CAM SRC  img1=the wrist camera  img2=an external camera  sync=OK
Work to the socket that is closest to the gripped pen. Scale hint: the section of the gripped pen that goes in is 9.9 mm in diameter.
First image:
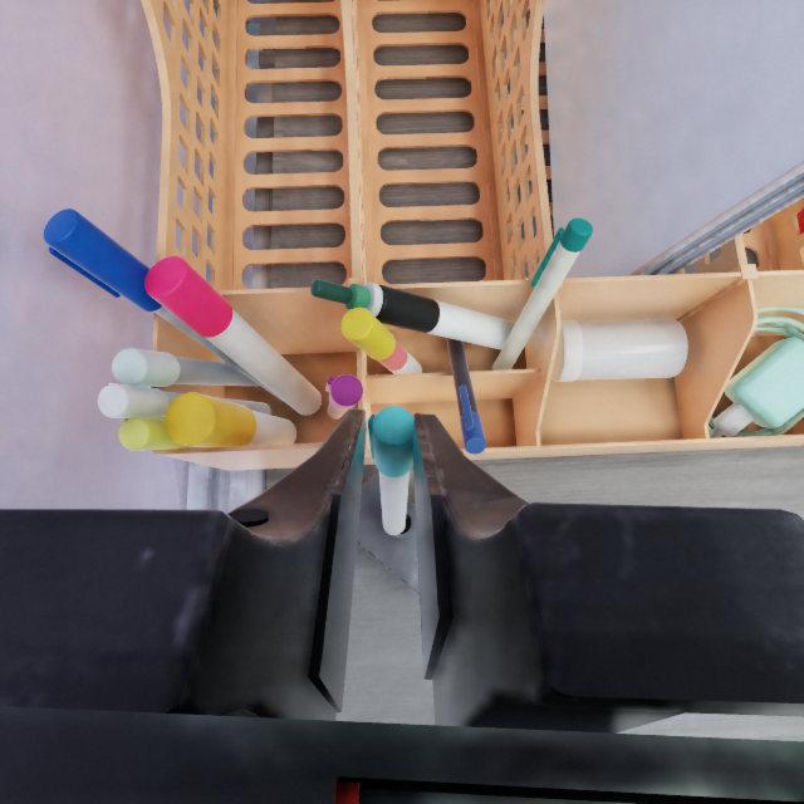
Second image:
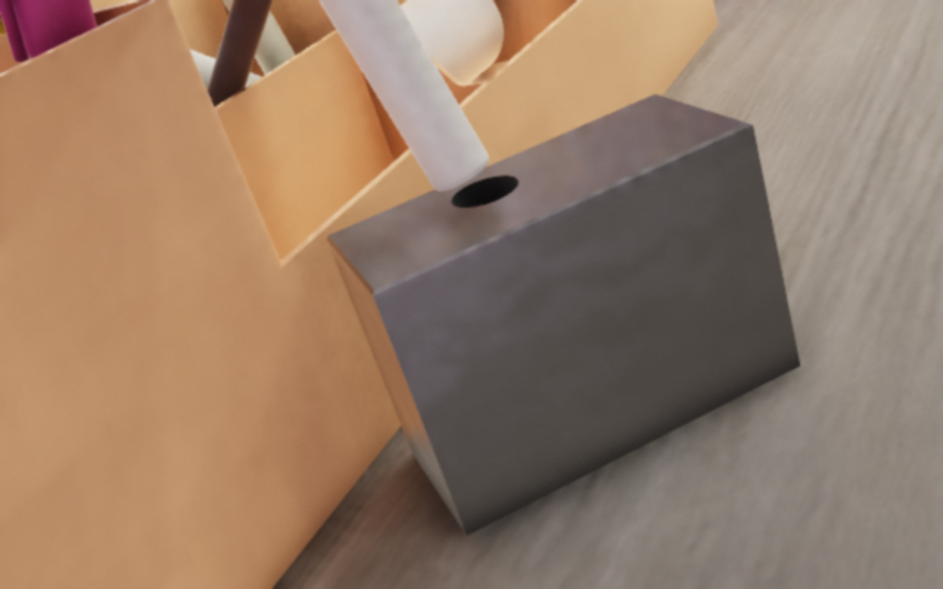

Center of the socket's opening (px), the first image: (401, 525)
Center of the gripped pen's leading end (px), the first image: (394, 524)
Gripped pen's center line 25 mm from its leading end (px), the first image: (394, 509)
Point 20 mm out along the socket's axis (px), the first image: (402, 526)
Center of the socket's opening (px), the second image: (484, 191)
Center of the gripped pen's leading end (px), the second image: (464, 177)
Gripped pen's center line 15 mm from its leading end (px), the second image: (414, 94)
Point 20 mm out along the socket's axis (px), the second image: (446, 73)
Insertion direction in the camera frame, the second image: [0.29, 0.85, 0.43]
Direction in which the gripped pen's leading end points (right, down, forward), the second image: [0.51, 0.82, 0.27]
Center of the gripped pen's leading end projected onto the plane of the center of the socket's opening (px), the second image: (472, 201)
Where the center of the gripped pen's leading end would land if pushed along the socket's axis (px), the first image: (394, 524)
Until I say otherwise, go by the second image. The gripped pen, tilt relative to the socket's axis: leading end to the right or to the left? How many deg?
13° right
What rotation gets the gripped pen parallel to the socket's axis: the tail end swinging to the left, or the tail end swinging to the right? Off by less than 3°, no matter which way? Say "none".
Right
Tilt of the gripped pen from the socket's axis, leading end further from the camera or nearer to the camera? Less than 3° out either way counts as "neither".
Nearer
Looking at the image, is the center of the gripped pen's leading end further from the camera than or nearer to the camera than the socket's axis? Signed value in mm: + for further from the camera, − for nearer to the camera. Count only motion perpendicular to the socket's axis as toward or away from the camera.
-3
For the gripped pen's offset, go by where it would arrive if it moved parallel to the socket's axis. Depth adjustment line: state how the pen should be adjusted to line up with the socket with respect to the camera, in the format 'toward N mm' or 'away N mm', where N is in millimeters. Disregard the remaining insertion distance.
away 3 mm
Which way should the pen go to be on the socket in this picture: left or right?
right
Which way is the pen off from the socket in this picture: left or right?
left
